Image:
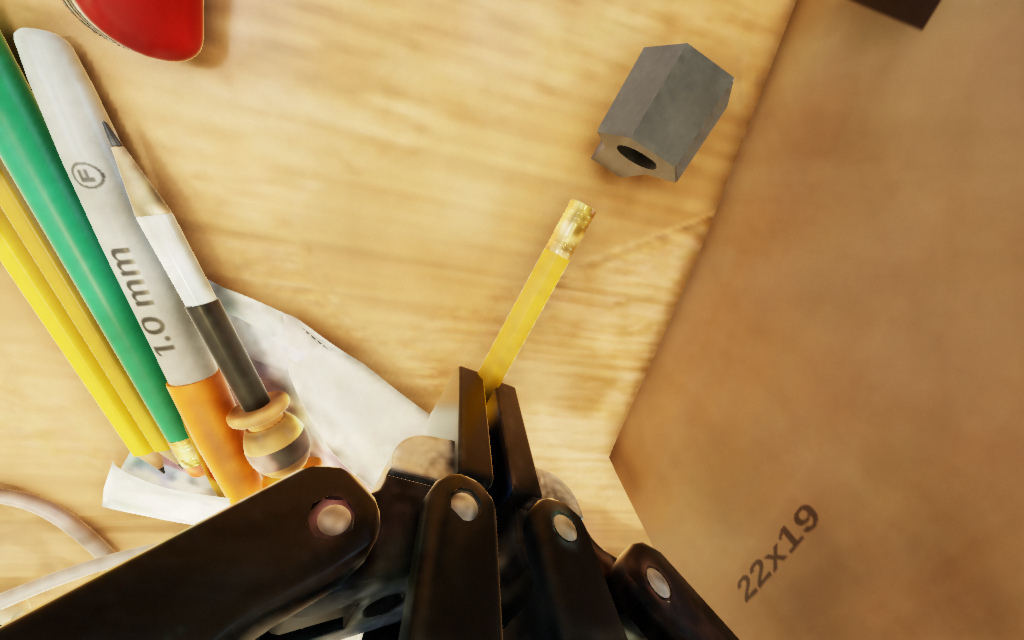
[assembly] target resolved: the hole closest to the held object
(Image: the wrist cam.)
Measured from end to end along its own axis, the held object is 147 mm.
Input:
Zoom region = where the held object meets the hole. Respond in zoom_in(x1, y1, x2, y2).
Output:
zoom_in(460, 70, 700, 310)
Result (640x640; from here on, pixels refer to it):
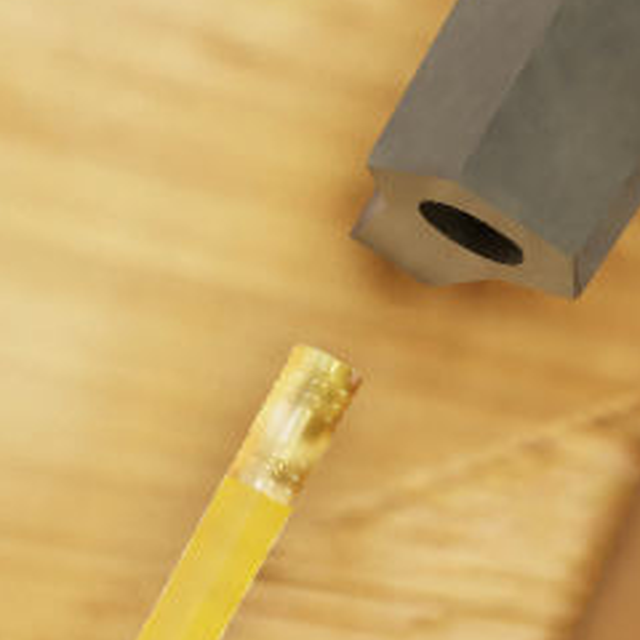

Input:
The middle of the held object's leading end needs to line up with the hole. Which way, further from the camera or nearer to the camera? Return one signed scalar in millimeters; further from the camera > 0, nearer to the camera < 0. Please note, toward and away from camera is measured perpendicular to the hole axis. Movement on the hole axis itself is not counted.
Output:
-1.2

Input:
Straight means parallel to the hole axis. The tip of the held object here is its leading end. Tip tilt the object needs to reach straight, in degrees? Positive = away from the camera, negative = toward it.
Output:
-6°

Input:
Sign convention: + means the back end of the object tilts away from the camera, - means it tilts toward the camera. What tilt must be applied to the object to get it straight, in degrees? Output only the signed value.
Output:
+6

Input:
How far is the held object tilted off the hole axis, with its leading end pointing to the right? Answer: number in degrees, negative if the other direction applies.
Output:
-2

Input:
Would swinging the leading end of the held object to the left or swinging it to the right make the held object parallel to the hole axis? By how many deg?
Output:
2 degrees right

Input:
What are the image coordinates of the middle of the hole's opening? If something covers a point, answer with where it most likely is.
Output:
(472, 234)

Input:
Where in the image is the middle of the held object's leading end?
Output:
(331, 364)

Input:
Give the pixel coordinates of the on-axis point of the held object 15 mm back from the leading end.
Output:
(252, 507)

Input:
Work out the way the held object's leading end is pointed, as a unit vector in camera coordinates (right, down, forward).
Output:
[0.47, -0.86, -0.20]

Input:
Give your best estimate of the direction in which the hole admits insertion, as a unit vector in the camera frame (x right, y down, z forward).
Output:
[0.48, -0.82, -0.30]

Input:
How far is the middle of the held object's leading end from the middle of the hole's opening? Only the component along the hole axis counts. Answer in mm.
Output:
14.8 mm

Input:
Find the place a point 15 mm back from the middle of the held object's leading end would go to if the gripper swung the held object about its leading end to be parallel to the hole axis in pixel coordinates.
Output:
(247, 504)

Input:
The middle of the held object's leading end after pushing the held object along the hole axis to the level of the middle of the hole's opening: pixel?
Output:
(422, 210)
